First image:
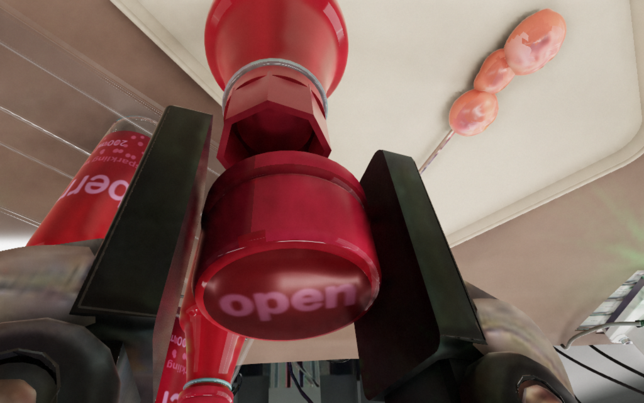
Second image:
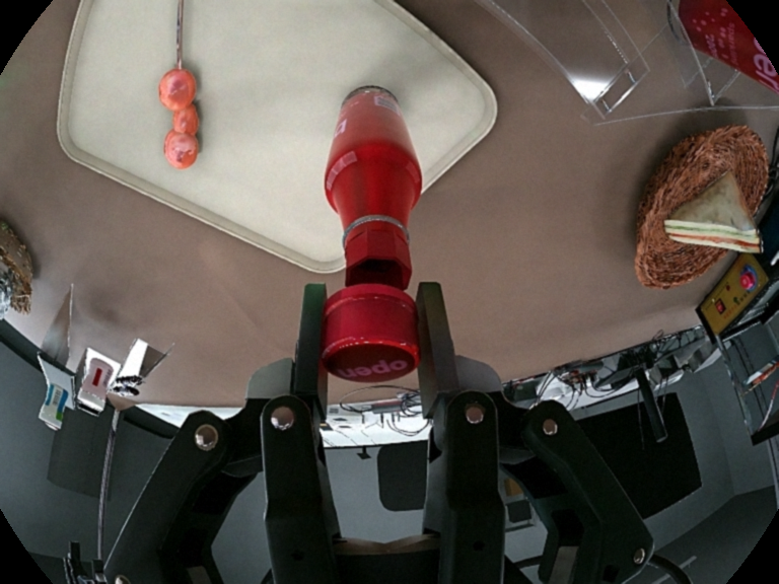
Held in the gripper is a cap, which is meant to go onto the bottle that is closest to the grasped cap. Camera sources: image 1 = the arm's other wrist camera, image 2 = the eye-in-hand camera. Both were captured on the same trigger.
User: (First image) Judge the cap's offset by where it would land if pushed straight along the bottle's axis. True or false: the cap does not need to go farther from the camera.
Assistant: True
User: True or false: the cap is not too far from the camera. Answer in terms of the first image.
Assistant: False
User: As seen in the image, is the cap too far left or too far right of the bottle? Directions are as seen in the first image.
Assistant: Too far right
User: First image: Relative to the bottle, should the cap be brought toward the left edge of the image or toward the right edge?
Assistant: It should be brought toward the left edge.
